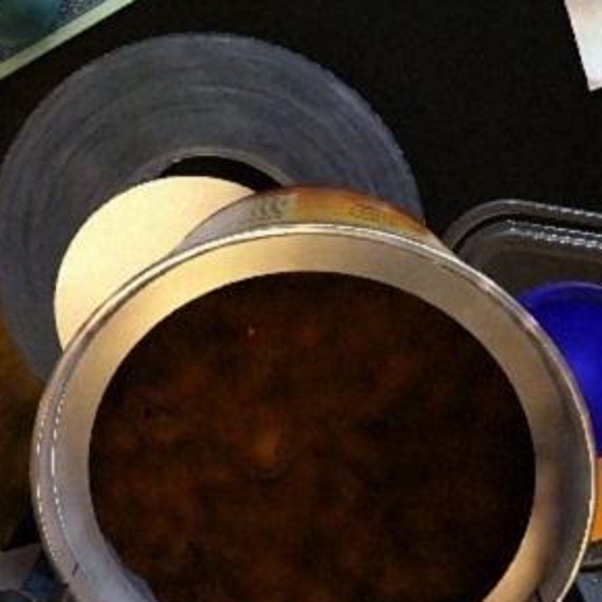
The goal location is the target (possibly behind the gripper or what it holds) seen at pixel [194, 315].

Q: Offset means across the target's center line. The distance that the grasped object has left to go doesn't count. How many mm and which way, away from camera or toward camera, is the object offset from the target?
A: 5.3 mm away from the camera.
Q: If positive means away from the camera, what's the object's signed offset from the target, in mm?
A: +5.3 mm
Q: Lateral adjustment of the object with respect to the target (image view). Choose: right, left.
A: Left
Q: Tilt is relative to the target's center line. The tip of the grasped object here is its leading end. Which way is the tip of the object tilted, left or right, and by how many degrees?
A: Right, 4.2 degrees
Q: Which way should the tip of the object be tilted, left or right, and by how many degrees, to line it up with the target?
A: Left, 4.2 degrees
